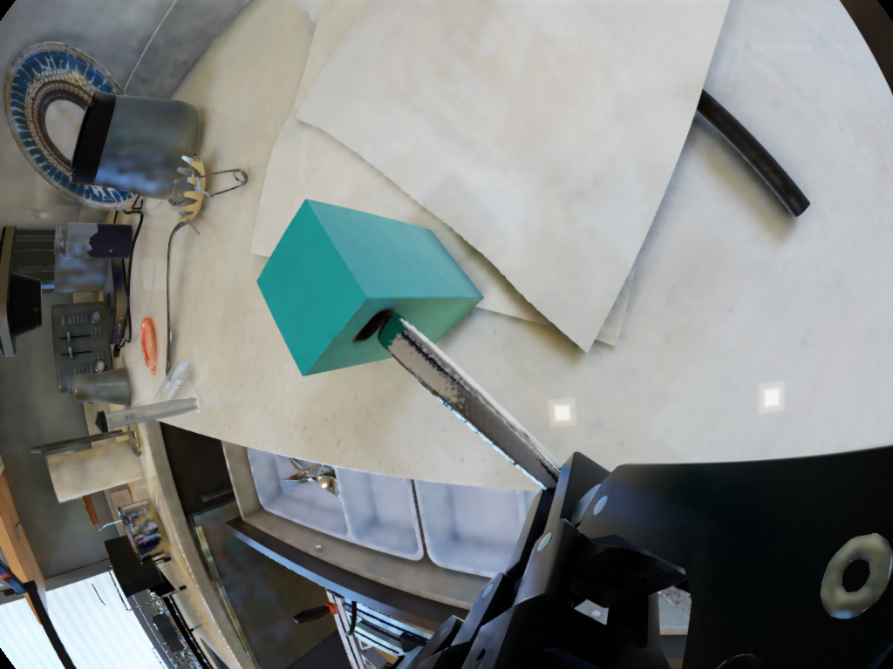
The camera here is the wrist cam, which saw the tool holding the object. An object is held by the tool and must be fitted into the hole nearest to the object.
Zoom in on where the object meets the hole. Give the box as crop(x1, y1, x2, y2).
crop(290, 230, 500, 440)
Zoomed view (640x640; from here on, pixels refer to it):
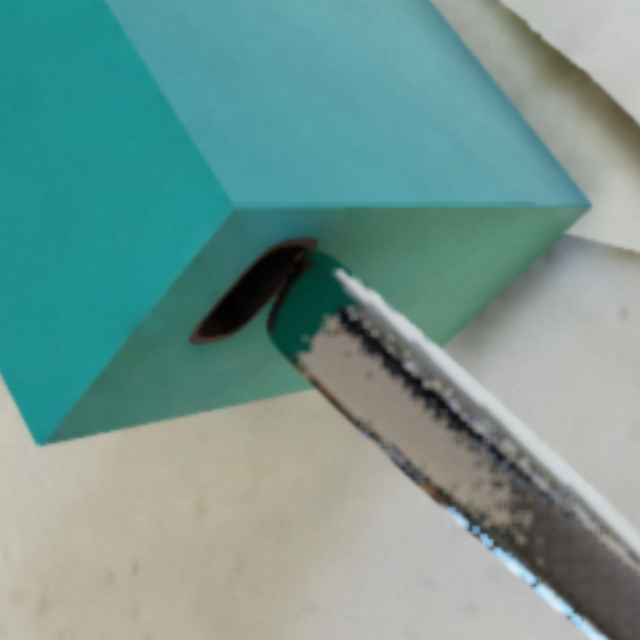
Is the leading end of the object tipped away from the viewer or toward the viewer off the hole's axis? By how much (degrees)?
away, 16 deg
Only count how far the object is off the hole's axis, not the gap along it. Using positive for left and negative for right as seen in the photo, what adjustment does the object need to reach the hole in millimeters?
+4.2 mm
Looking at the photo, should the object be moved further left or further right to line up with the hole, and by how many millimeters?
Further left, 4.2 mm
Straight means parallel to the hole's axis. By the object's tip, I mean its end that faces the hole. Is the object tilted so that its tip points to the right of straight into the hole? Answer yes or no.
no
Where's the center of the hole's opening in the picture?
(252, 292)
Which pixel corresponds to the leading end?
(286, 286)
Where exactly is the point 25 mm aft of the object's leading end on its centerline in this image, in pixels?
(411, 402)
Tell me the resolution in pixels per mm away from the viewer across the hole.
2.9
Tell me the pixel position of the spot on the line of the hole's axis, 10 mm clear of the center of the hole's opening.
(291, 353)
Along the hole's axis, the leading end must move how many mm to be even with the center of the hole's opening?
2.0 mm
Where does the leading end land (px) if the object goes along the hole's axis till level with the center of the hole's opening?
(279, 274)
